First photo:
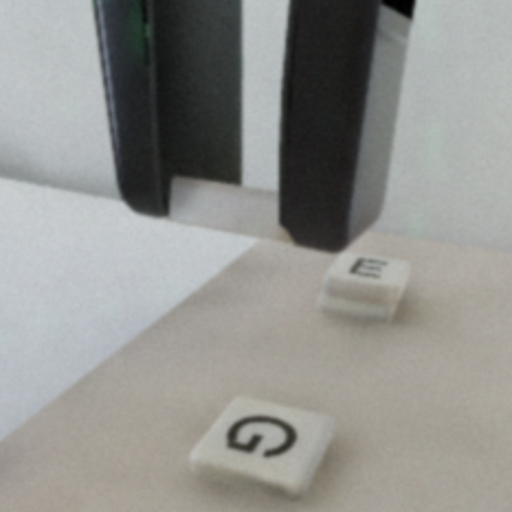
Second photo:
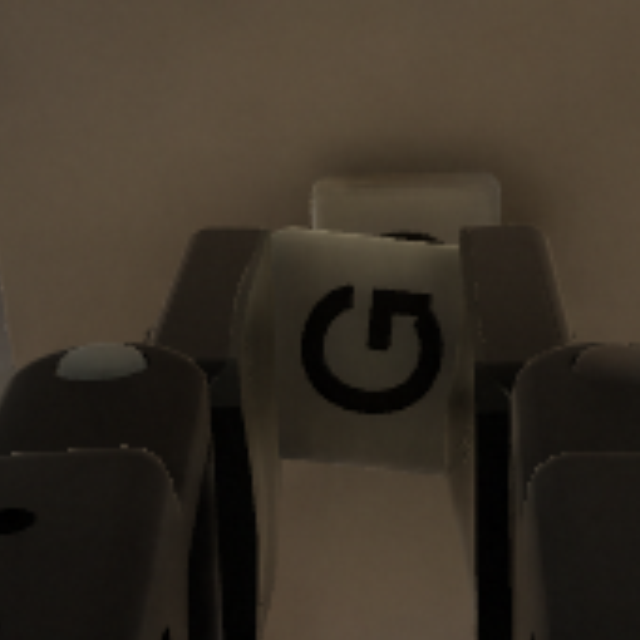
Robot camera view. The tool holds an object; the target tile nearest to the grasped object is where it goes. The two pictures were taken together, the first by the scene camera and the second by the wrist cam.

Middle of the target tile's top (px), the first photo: (265, 434)
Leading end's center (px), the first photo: (257, 236)
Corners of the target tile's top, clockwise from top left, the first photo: (236, 391), (336, 414), (300, 486), (184, 455)
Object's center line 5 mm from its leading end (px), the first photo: (261, 195)
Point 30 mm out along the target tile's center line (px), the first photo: (259, 249)
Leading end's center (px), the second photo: (373, 350)
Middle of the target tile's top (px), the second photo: (407, 276)
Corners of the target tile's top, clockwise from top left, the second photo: (307, 187), (501, 182), (503, 360), (318, 365)
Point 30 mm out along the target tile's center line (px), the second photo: (403, 401)
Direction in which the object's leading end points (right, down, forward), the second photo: [0.00, -0.14, 0.99]
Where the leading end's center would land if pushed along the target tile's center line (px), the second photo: (382, 232)
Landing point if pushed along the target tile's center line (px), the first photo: (262, 415)

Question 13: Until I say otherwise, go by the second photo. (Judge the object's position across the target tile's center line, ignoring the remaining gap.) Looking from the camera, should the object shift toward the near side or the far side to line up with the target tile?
Far side

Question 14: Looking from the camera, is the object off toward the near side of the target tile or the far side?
Near side

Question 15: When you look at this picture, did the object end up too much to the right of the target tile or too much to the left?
left

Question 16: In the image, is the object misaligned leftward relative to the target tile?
Yes

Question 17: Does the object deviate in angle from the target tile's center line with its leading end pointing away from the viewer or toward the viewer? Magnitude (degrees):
18.8° away

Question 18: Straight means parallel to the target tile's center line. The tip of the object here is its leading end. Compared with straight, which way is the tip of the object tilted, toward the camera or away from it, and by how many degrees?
Away from the camera, 18.8°

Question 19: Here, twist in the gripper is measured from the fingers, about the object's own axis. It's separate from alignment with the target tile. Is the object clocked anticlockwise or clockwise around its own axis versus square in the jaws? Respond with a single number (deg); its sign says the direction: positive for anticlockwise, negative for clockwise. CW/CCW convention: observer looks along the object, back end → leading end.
-7.6

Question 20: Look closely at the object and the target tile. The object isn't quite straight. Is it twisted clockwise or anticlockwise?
clockwise

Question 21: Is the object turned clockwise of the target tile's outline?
Yes.
